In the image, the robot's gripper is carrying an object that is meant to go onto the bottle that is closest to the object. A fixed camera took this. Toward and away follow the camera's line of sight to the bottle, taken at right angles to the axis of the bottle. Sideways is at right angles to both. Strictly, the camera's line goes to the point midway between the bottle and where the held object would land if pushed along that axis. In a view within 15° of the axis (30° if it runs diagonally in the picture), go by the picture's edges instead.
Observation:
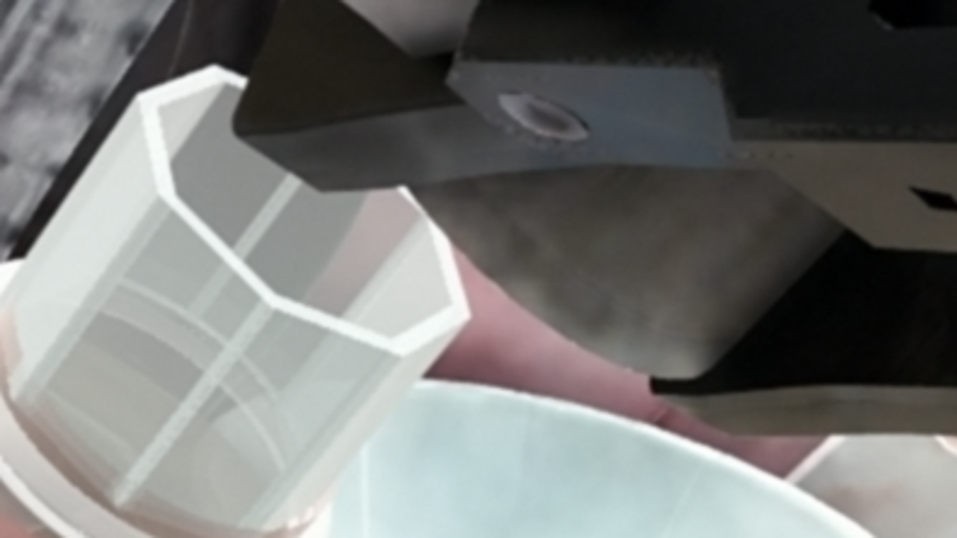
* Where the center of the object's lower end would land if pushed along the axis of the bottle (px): (479, 274)
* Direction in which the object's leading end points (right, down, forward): [-0.56, 0.58, 0.59]
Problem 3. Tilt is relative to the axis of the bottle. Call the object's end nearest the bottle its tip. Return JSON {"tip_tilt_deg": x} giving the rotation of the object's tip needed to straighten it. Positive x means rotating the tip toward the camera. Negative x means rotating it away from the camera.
{"tip_tilt_deg": -3}
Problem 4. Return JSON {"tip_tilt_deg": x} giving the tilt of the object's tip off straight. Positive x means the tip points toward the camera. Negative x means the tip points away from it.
{"tip_tilt_deg": 3}
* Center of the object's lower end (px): (539, 202)
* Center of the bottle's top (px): (307, 205)
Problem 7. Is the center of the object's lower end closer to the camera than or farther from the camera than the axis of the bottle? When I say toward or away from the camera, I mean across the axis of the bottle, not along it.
Farther
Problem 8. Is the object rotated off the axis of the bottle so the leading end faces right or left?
Left
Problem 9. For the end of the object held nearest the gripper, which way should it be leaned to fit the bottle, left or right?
left
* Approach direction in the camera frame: [-0.50, 0.58, 0.64]
